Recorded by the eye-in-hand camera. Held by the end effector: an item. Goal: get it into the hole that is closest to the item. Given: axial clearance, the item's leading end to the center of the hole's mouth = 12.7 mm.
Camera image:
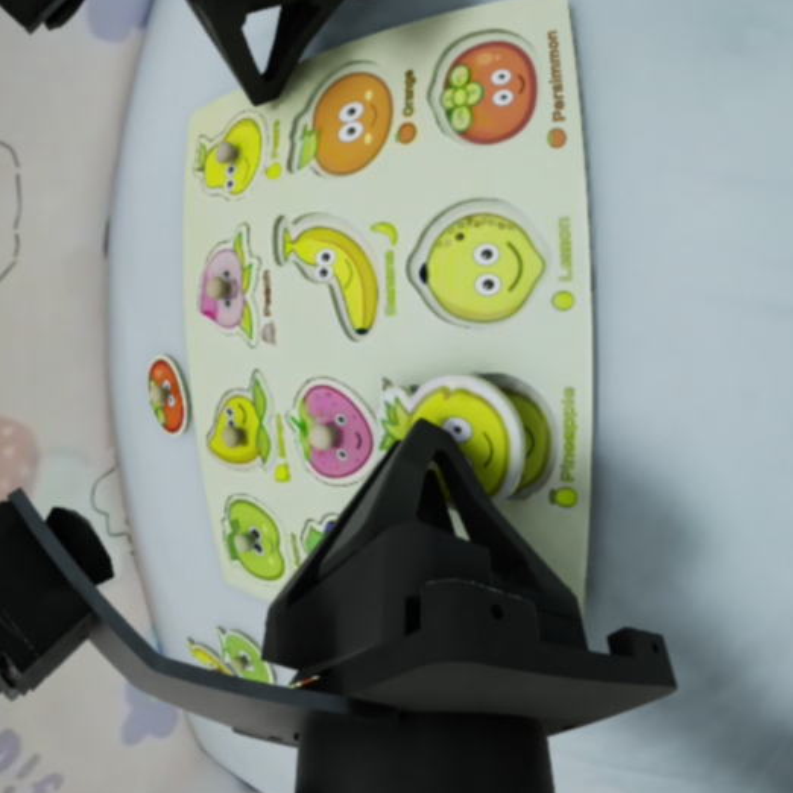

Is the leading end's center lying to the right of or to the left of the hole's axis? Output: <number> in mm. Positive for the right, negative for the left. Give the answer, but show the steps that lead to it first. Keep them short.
Leading end at [445, 442], hole at [476, 440]
Gap along the axis ≈ 12.7 mm
Pushed straight in, it lands at [459, 434]
Its miss has a component of 17.2 px to the left
Scale that way ≈ 2.37 px/mm
Offset = 17.2 / 2.37 = 7.3 mm
Final answer: -7.3
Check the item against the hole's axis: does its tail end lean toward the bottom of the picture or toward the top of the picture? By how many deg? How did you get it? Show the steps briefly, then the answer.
Leading end at [445, 442]
10 mm back along its center line: [430, 448]
If it were straight, that would be at [434, 450]
The difference has a component of 0.7 px toward the top of the picture
At about 2.68 px/mm, that's 0.7 / 2.68 = 0.3 mm
Its tail end leans asin(0.3 / 10) = 2° that way, so its leading end points toward the bottom of the picture
Final answer: up, 2°
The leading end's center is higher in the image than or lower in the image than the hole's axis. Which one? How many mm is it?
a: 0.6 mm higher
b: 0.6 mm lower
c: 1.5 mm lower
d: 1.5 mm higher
d
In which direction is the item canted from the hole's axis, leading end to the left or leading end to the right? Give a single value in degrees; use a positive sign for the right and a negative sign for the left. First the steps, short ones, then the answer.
Leading end at [445, 442]
10 mm back along its center line: [430, 448]
If it were straight, that would be at [434, 450]
The difference has a component of 3.7 px to the left
At about 2.55 px/mm, that's 3.7 / 2.55 = 1.5 mm
Its tail end leans asin(1.5 / 10) = 9° that way, so its leading end points to the right
Final answer: +9
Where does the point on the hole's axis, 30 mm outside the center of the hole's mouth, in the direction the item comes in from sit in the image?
[444, 462]
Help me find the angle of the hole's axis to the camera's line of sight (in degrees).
26°
